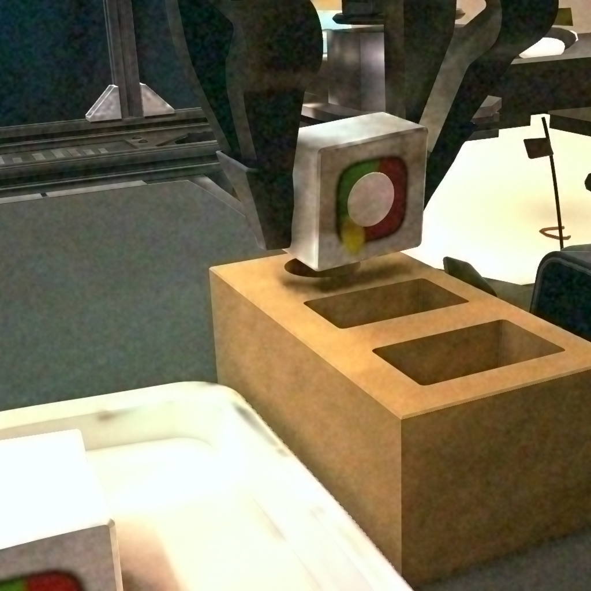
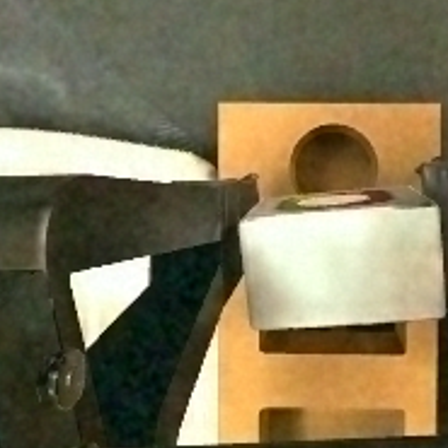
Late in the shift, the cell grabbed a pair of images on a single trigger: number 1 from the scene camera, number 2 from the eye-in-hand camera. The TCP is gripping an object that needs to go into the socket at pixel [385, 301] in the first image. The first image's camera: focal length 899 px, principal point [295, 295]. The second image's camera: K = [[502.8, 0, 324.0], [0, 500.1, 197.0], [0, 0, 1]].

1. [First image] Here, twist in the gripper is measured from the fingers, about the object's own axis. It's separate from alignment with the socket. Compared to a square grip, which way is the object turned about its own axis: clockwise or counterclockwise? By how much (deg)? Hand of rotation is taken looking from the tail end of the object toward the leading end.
Counterclockwise, 2°
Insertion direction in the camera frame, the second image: [0.01, -0.03, 1.00]
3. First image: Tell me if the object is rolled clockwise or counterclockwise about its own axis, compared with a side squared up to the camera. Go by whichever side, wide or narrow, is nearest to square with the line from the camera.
Counterclockwise
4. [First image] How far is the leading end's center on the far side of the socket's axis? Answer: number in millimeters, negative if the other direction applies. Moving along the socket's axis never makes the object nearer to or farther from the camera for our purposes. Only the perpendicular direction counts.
21
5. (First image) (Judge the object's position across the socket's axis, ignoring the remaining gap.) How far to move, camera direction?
21 mm toward the camera.
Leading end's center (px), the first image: [350, 248]
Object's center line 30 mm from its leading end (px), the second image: [339, 261]
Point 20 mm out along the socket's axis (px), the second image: [333, 332]
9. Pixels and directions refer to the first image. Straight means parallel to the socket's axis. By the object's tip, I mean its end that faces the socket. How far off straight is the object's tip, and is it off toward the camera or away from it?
5°, away from the camera
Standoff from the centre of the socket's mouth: 10 mm
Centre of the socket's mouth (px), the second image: [332, 310]
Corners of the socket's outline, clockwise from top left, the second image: [259, 266], [407, 267], [406, 355], [258, 353]
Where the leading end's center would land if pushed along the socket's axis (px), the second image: [338, 228]
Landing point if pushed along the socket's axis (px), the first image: [351, 278]
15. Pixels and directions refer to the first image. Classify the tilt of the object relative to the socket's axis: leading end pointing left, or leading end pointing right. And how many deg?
Left, 2°
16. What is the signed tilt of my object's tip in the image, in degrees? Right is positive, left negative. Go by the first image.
-2°
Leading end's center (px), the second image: [339, 231]
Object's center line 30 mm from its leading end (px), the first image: [352, 150]
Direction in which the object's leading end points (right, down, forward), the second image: [0.02, -0.13, 0.99]
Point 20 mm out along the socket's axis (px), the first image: [384, 232]
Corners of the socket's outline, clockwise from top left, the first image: [301, 302], [423, 277], [470, 301], [340, 329]
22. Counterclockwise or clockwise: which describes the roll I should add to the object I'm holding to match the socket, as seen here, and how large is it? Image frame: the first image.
Clockwise, 5°.
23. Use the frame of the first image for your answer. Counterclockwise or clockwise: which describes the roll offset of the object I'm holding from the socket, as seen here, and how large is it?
Counterclockwise, 5°.
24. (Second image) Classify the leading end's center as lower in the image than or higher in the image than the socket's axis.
Higher
